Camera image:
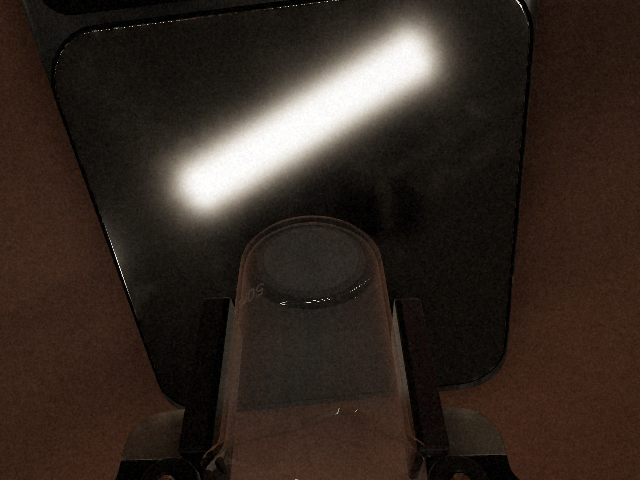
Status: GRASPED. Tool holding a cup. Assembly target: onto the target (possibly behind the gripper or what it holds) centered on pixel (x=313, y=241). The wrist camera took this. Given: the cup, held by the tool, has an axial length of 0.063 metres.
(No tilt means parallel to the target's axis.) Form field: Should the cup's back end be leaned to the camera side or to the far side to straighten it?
The back end should be leaned 19° to the camera side.
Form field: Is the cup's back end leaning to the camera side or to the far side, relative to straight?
The back end leans 19° to the far side.
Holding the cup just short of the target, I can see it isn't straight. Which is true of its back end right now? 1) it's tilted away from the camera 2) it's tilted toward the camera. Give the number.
1
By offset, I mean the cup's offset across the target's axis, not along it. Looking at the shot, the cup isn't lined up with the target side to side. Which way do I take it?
Right
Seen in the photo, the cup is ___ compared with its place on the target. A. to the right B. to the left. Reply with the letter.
B
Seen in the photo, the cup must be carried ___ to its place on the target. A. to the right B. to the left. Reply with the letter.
A
